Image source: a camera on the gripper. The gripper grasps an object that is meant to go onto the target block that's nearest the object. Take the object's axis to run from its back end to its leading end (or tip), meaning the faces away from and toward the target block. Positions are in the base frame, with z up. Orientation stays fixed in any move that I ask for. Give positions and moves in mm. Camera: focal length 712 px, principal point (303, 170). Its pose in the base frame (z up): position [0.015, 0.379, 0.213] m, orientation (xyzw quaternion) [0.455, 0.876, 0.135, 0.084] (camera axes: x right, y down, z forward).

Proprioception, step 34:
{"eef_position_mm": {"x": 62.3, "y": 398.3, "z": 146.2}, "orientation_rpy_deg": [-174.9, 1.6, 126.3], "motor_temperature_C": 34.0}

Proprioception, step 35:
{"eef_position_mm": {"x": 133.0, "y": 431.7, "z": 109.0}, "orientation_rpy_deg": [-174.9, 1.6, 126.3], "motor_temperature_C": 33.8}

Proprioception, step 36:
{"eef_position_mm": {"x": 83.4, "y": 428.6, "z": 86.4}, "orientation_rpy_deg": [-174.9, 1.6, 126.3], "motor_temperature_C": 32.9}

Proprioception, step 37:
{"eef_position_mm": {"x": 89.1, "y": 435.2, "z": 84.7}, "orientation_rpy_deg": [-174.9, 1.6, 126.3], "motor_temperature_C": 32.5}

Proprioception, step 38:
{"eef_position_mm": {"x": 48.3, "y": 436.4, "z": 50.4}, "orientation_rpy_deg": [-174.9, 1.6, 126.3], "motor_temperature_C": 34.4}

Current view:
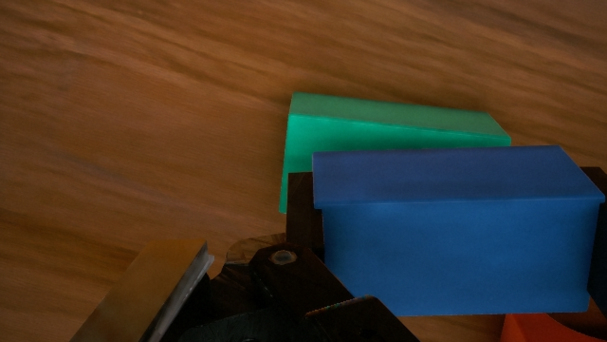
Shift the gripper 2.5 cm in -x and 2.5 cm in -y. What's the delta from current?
{"x": -25.0, "y": -25.0, "z": 0.0}
